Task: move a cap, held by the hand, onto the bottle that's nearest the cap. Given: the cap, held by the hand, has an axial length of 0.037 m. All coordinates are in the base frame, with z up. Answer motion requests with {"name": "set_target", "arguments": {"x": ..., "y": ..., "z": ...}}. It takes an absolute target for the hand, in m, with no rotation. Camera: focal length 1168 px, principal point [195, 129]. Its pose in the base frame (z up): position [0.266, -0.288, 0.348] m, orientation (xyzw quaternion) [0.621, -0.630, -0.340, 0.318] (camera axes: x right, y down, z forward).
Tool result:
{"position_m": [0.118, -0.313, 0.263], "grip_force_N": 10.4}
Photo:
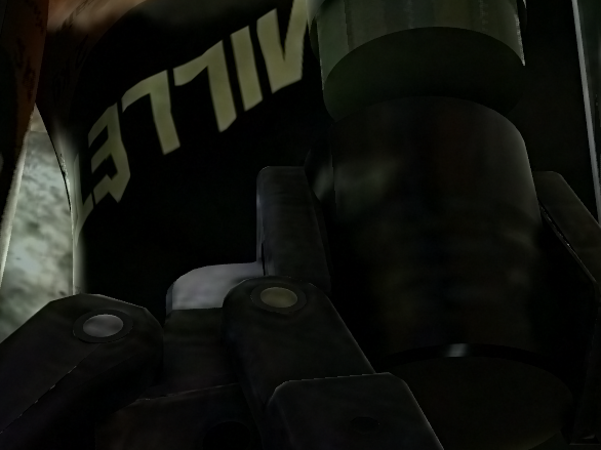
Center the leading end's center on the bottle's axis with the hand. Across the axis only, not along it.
{"name": "set_target", "arguments": {"x": 0.126, "y": -0.314, "z": 0.263}}
